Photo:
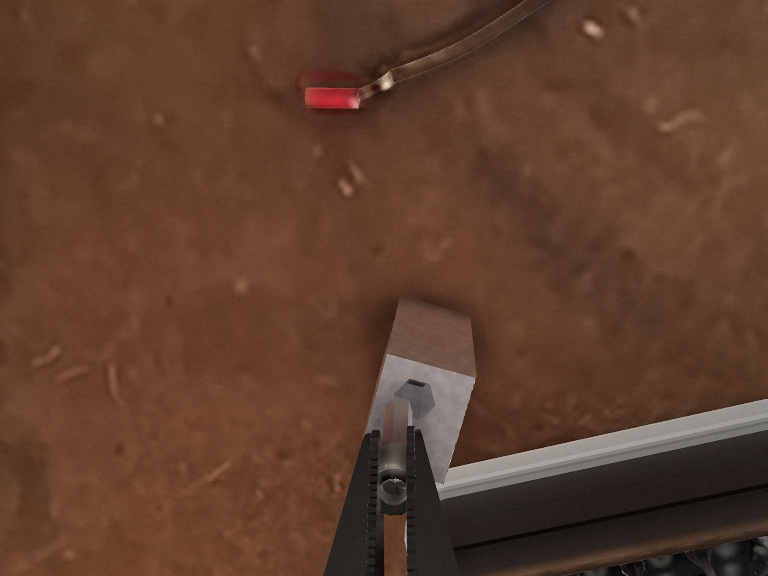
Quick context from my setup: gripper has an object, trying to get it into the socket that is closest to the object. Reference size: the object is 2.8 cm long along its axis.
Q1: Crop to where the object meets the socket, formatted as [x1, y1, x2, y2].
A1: [320, 330, 520, 530]
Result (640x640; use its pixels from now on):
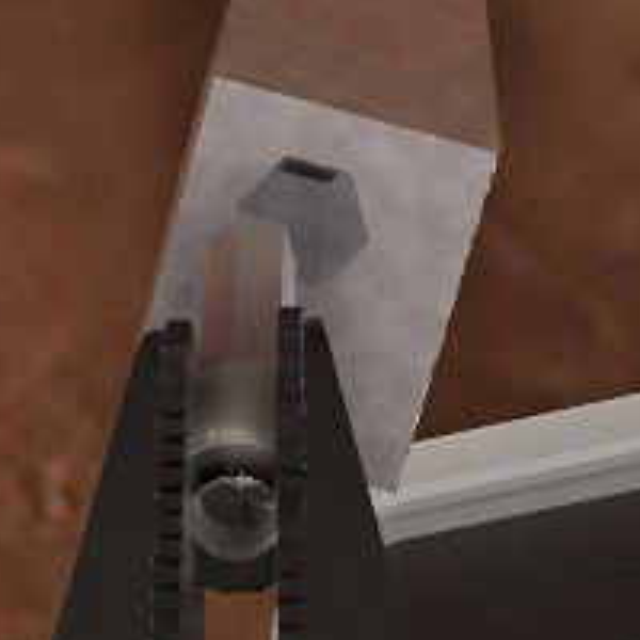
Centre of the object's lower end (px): (252, 253)
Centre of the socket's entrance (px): (302, 223)
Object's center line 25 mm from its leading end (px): (239, 481)
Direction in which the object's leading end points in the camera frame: [0.04, -0.24, 0.97]
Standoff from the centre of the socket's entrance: 6.7 mm
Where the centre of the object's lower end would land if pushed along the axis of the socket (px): (260, 207)
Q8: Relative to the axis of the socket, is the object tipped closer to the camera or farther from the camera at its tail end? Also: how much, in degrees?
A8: Farther, 1°
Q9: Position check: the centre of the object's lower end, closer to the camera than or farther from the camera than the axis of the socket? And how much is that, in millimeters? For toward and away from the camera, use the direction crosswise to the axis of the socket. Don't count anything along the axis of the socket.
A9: Closer, 0.5 mm
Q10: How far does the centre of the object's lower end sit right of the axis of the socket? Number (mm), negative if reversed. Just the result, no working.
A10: -2.4
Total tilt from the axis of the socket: 2°
